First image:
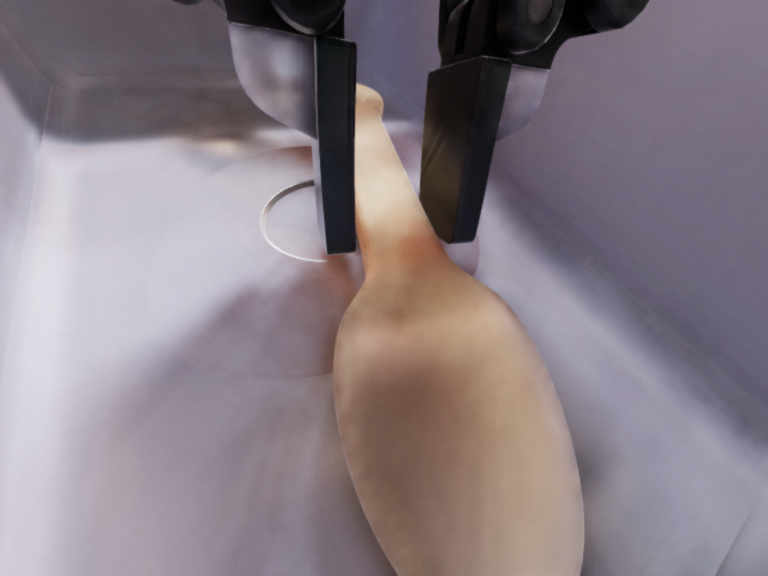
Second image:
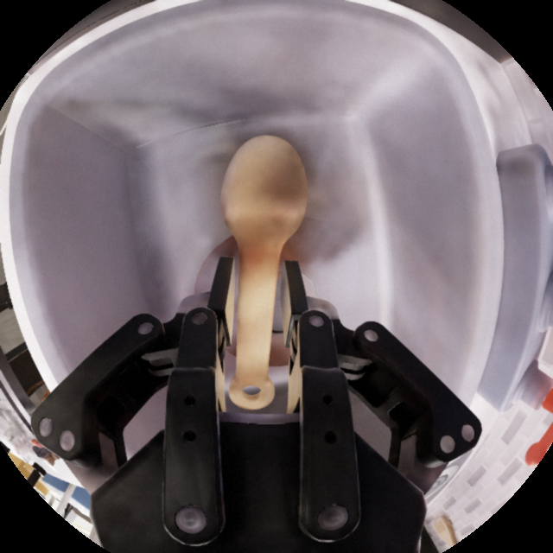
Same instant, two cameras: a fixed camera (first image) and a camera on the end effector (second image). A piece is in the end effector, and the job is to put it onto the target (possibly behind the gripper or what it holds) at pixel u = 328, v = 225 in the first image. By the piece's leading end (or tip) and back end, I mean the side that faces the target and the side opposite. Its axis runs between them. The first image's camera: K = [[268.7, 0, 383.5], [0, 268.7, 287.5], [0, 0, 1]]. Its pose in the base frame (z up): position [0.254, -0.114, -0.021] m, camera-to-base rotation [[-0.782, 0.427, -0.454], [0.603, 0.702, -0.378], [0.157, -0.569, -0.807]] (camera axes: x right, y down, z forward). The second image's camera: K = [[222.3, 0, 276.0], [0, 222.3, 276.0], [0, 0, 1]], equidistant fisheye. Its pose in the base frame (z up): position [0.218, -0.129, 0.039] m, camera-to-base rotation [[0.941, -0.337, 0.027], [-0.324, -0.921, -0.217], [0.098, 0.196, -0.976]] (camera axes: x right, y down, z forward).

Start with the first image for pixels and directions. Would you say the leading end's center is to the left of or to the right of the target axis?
right
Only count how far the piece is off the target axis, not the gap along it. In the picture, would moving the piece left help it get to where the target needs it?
Yes
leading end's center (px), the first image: x=392, y=226
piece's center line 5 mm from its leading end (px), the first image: x=395, y=213
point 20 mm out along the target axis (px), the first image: x=327, y=161
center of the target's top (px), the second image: x=285, y=294
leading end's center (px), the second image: x=253, y=285
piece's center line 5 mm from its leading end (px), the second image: x=253, y=287
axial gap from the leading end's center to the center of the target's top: 2.3 mm
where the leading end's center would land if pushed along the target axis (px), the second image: x=253, y=284
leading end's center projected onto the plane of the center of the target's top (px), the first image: x=390, y=232
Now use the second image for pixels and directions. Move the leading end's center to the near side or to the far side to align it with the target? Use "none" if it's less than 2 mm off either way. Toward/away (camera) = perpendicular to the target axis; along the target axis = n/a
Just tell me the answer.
far side
